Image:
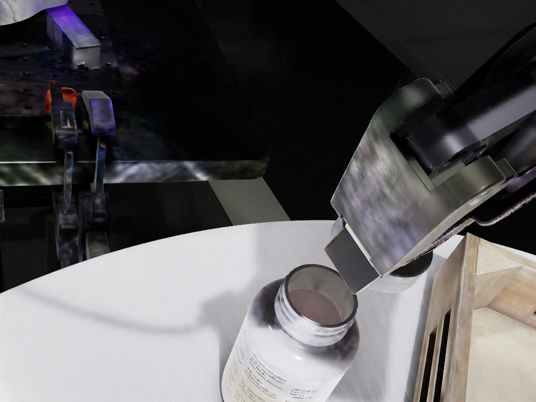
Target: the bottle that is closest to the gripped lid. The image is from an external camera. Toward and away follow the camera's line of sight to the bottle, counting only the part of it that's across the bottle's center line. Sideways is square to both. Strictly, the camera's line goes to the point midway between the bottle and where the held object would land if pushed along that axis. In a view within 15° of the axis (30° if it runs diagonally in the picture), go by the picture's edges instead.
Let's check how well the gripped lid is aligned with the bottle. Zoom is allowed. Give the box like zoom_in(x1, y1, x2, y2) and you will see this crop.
zoom_in(210, 120, 430, 340)
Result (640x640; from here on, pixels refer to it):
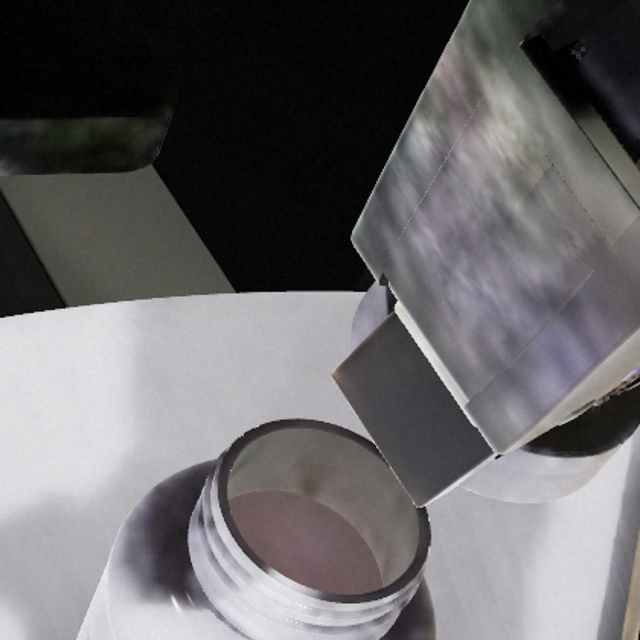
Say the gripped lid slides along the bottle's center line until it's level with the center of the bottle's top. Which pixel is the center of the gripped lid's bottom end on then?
[392, 527]
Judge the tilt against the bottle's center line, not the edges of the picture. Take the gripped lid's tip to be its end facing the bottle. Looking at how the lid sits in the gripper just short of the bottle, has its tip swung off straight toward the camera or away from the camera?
Its tip has swung 3° away from the camera.
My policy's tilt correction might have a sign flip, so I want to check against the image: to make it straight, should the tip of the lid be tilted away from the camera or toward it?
The tip should be tilted toward the camera.
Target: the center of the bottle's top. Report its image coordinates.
[324, 506]
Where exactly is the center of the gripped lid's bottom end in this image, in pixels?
[482, 378]
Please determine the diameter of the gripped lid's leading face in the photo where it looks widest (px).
291 px
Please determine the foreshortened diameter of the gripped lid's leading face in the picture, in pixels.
199 px
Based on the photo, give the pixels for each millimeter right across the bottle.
6.6
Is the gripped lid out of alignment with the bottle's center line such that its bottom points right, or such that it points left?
Left
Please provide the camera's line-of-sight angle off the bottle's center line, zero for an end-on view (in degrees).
41°
